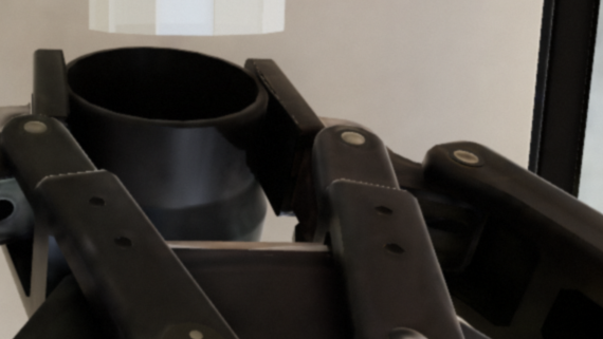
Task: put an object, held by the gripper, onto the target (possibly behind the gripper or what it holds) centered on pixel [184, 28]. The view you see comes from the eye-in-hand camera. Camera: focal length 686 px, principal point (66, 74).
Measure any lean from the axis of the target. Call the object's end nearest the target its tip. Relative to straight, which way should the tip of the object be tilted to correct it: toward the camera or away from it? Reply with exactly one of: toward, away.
away

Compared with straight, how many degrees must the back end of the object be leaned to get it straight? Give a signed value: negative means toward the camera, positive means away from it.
-14°

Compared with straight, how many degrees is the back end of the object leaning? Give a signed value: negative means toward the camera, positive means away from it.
+14°

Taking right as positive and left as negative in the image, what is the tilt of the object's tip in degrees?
3°

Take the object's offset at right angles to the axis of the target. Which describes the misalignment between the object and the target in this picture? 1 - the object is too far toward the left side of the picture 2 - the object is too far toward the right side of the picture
1
